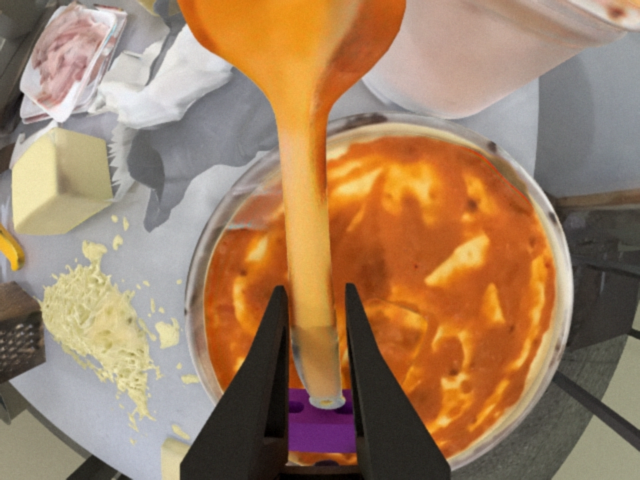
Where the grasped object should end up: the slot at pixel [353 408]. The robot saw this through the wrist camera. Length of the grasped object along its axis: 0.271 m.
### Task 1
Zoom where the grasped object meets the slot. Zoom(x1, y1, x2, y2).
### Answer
zoom(260, 310, 390, 440)
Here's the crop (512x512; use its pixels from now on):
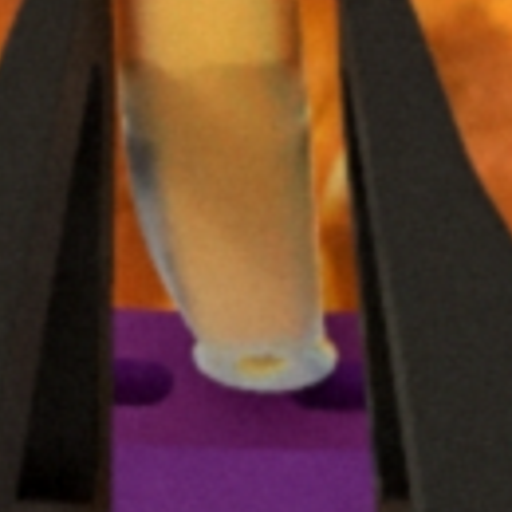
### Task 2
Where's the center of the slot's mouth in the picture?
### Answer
x=368, y=386
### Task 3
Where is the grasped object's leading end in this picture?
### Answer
x=269, y=383
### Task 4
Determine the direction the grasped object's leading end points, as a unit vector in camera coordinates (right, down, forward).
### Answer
[0.09, 0.84, 0.54]
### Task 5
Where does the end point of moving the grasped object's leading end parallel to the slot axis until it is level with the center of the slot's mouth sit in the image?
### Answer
x=270, y=392
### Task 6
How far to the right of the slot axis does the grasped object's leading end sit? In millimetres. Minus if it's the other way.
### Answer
-15.9
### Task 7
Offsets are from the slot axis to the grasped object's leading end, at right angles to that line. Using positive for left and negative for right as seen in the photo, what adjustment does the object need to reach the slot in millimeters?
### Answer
-15.9 mm
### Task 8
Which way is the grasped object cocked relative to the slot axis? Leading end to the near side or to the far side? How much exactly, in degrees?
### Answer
9° to the far side
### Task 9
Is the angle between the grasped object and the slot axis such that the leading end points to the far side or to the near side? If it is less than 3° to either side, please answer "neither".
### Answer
Far side
